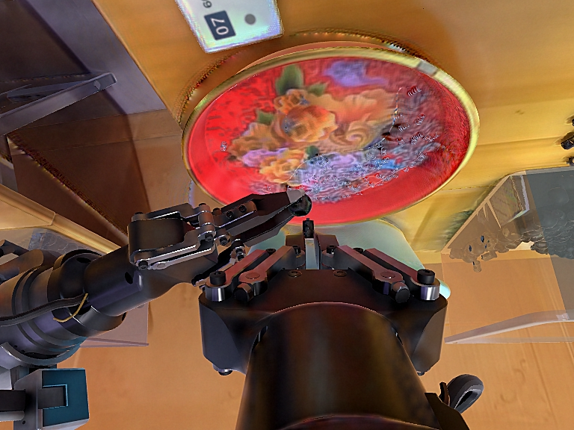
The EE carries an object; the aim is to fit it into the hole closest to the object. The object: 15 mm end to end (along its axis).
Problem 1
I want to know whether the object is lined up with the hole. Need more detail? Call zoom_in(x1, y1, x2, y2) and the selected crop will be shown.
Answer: zoom_in(260, 180, 360, 280)
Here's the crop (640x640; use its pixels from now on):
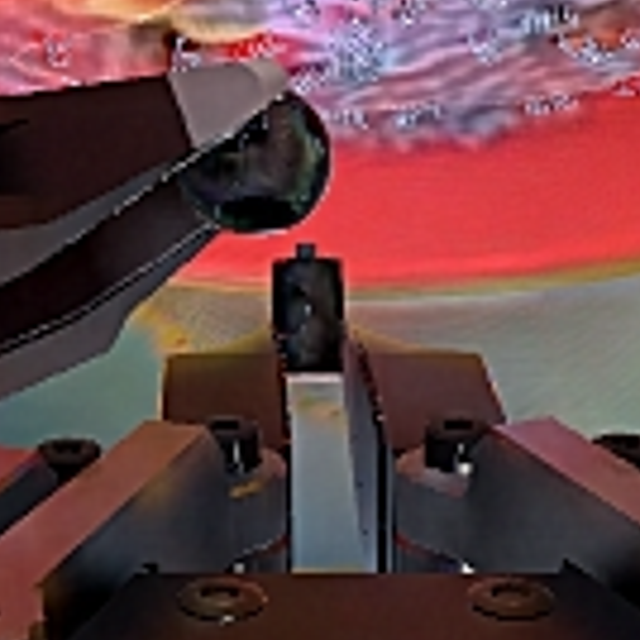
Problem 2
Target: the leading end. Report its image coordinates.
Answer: (306, 243)
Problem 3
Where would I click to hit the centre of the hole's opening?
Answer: (255, 213)
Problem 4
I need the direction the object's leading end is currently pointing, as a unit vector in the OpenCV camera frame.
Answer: [-0.01, -0.99, 0.16]
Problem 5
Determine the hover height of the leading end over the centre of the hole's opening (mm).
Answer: 3.0 mm
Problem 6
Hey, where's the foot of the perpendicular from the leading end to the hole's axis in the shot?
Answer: (256, 237)
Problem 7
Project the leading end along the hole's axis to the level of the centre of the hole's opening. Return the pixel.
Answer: (305, 219)
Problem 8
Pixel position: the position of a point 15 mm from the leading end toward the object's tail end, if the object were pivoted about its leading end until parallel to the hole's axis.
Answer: (310, 366)
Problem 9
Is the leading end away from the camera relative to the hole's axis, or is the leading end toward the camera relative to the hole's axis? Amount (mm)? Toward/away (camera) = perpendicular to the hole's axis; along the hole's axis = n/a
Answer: Away, 2.2 mm
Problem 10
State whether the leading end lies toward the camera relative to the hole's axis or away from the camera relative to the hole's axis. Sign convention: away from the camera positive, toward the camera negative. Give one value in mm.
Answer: 2.2
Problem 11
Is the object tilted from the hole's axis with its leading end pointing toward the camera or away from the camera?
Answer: Toward
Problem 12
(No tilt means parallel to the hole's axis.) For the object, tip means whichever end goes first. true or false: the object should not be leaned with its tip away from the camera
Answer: false
